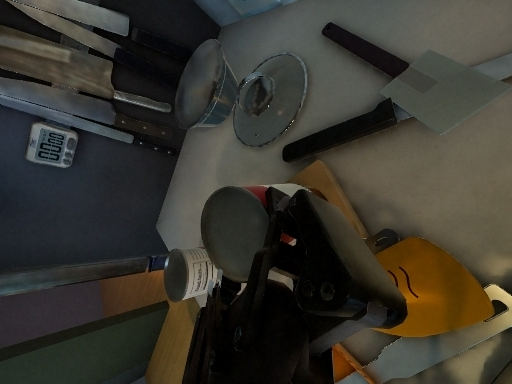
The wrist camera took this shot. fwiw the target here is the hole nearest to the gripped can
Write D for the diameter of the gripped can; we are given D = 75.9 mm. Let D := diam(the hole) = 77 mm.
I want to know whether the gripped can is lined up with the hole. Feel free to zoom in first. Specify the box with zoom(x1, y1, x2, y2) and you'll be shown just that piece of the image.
zoom(170, 110, 360, 300)
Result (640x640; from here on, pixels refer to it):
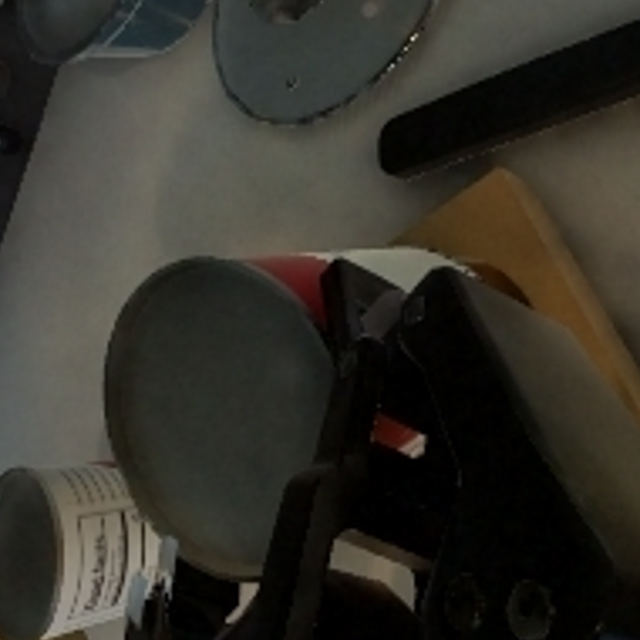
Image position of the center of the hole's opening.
[444, 354]
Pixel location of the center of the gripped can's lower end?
[408, 345]
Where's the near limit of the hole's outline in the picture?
[545, 363]
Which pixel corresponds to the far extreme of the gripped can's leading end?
[322, 340]
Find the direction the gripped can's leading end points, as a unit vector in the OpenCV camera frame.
[0.57, -0.07, 0.82]
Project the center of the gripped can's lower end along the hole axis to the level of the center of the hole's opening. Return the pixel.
[426, 347]
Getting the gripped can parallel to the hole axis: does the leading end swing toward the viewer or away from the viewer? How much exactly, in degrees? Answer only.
7° toward
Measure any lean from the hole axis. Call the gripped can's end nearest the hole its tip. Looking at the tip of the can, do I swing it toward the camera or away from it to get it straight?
Toward
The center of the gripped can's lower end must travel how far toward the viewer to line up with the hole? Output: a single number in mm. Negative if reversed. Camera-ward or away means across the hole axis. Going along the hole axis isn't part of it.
8
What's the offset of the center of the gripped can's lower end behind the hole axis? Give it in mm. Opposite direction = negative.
8
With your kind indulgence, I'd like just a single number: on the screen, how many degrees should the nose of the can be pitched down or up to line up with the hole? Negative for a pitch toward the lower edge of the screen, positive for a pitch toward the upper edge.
-11°
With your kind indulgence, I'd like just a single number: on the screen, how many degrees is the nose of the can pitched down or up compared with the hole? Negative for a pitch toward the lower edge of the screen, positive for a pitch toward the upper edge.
+11°
